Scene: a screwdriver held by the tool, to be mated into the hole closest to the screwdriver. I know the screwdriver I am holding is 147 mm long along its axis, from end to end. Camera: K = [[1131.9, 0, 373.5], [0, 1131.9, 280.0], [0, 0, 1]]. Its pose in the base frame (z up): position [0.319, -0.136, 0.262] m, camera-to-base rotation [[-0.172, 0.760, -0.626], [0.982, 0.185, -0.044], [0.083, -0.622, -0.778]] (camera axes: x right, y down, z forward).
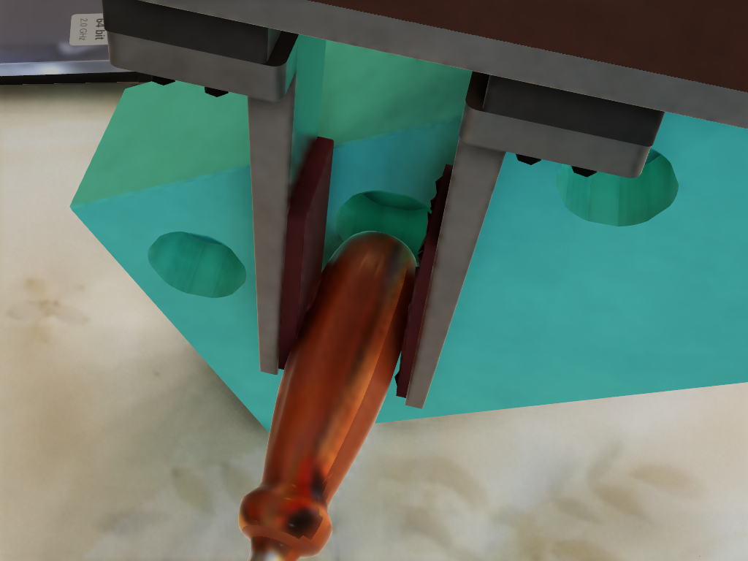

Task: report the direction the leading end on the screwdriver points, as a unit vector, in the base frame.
[-0.99, 0.11, 0.13]

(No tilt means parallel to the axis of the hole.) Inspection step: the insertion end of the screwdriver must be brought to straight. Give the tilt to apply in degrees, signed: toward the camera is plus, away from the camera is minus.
-8°

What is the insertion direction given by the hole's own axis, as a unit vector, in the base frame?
[-1.00, 0.00, 0.00]

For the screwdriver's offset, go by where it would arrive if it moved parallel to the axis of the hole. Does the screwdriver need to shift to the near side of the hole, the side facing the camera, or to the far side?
near

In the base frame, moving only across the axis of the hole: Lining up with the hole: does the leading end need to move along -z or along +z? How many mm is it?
+z, 2.8 mm
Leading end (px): [384, 244]
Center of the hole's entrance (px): [388, 229]
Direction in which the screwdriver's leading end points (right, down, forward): [0.29, -0.81, 0.51]
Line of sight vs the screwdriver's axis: 57°
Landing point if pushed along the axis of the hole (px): [385, 238]
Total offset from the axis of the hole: 2.8 mm
